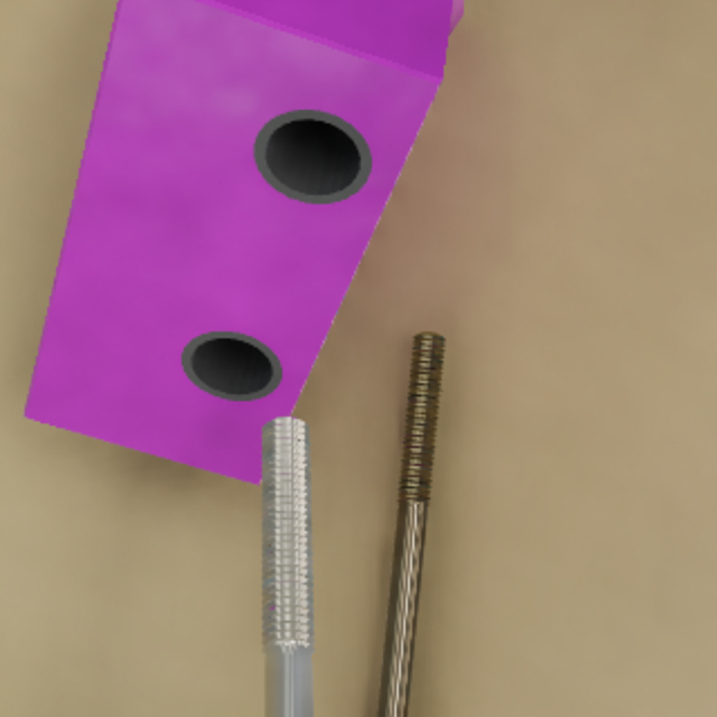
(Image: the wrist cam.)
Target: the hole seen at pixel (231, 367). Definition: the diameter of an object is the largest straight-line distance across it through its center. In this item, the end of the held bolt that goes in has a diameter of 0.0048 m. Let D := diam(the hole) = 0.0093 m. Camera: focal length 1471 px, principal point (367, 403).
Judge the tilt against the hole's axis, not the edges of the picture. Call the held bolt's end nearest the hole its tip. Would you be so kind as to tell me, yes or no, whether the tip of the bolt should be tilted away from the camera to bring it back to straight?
Yes

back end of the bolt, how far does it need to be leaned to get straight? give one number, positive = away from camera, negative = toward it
-6°

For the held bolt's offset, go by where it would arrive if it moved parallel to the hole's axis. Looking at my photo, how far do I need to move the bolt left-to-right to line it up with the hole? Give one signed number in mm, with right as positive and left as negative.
-6.8 mm

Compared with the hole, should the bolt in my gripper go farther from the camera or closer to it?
It should go farther from the camera.

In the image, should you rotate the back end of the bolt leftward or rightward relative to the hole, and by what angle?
Leftward, 10°

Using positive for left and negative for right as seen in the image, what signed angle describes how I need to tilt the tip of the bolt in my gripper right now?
-10°
